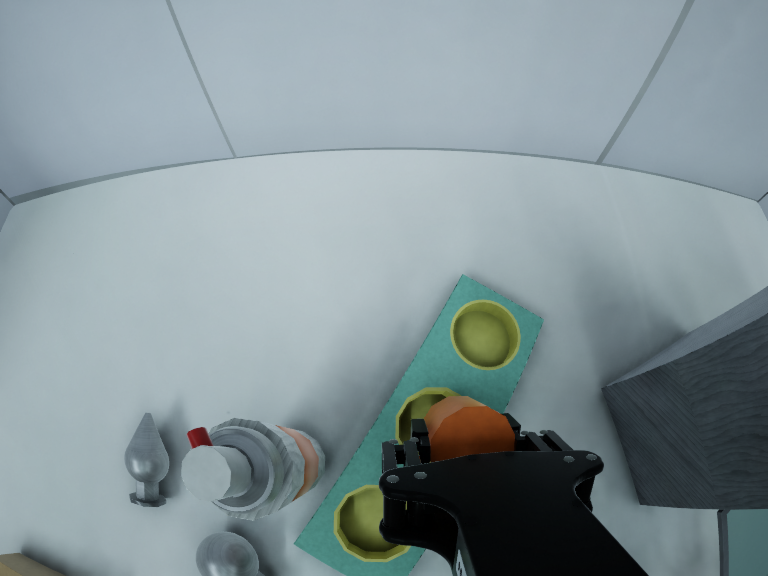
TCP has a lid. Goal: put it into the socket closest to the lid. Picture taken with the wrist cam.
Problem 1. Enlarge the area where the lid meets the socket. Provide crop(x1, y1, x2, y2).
crop(350, 370, 530, 550)
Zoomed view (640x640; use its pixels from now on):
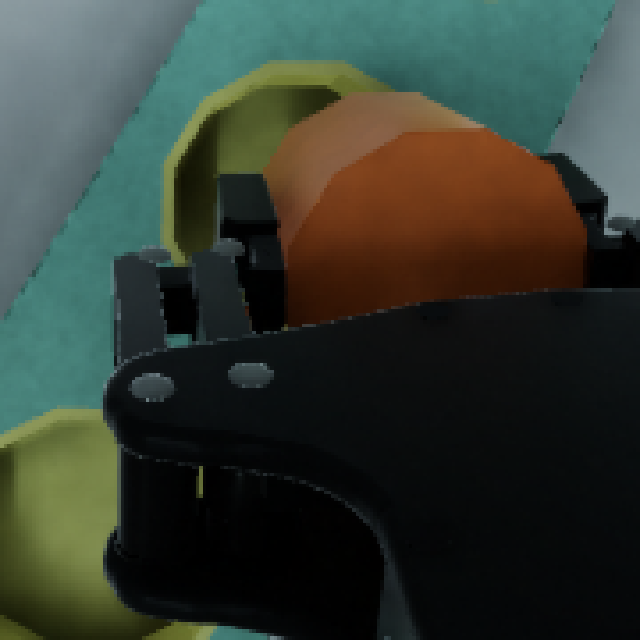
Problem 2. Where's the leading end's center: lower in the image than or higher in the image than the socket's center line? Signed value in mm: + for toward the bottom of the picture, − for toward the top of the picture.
3.1
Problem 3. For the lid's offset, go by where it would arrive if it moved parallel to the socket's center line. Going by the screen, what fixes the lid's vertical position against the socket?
Bring it higher
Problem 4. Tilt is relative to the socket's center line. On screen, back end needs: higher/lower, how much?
Higher, 16°
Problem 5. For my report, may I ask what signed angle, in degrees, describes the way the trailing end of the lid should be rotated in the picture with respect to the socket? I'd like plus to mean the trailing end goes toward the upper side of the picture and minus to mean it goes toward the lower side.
+16°
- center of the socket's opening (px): (308, 203)
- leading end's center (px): (378, 216)
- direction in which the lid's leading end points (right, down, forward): [-0.01, 0.17, 0.99]
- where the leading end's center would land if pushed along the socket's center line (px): (368, 218)
